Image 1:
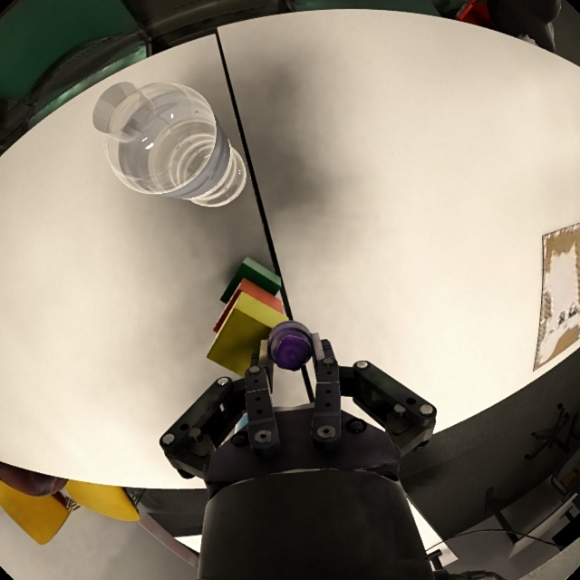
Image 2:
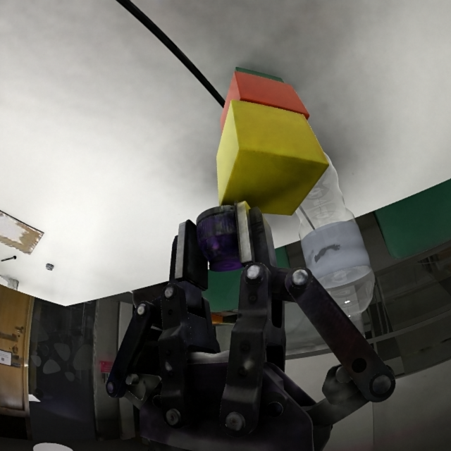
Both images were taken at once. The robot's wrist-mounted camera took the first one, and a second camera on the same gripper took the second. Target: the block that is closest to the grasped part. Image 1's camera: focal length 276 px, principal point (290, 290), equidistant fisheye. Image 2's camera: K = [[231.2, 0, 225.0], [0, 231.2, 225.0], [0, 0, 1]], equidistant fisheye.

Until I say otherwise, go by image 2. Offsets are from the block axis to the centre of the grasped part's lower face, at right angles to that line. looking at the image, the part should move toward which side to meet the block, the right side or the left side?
the right side
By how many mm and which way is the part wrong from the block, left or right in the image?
30.3 mm left
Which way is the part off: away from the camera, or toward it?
away
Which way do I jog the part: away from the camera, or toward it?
toward
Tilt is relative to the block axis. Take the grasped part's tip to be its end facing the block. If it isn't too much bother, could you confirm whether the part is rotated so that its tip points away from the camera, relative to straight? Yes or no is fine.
No
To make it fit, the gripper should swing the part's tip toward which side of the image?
Right
